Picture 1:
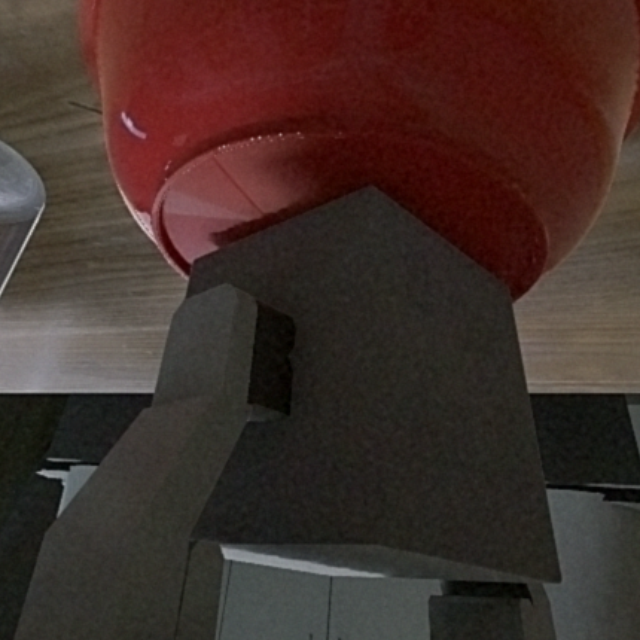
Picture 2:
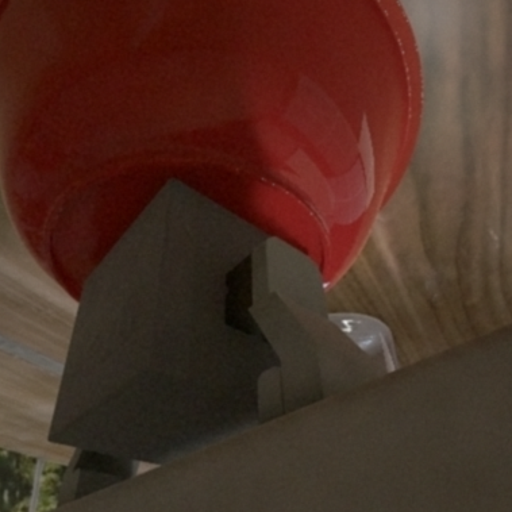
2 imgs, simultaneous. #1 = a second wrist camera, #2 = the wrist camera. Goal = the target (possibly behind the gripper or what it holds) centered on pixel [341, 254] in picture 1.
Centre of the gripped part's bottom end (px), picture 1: (350, 272)
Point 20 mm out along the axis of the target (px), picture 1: (334, 340)
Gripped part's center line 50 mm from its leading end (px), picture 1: (346, 539)
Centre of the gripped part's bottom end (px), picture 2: (196, 272)
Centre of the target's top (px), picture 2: (188, 271)
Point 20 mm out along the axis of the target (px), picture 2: (184, 324)
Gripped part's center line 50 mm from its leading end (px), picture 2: (190, 424)
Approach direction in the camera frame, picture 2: [0.03, -0.85, 0.53]
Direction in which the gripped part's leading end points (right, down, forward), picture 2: [0.01, -0.82, 0.57]
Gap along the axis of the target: 3 mm
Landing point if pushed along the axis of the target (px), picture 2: (197, 266)
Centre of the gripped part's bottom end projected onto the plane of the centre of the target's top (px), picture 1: (351, 262)

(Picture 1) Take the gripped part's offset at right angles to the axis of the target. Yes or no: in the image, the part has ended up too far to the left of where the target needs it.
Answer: No

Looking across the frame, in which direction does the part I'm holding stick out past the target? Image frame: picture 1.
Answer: To the right.

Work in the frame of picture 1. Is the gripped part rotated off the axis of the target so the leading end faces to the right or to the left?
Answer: Left

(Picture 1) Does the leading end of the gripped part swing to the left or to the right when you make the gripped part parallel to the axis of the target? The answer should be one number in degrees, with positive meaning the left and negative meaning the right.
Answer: -3

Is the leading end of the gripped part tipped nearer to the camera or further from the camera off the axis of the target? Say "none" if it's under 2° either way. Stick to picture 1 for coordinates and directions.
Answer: none

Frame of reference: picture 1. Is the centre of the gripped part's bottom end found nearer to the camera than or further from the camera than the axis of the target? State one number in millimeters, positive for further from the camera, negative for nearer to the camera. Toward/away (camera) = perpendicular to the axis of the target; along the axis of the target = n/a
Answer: +4

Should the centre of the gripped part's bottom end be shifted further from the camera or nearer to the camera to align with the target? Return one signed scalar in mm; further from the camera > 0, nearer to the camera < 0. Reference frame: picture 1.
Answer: -4

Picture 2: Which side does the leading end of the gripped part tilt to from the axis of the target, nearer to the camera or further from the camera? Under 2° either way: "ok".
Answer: Further

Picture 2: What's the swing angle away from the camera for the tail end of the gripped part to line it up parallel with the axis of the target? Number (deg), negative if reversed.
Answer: +3
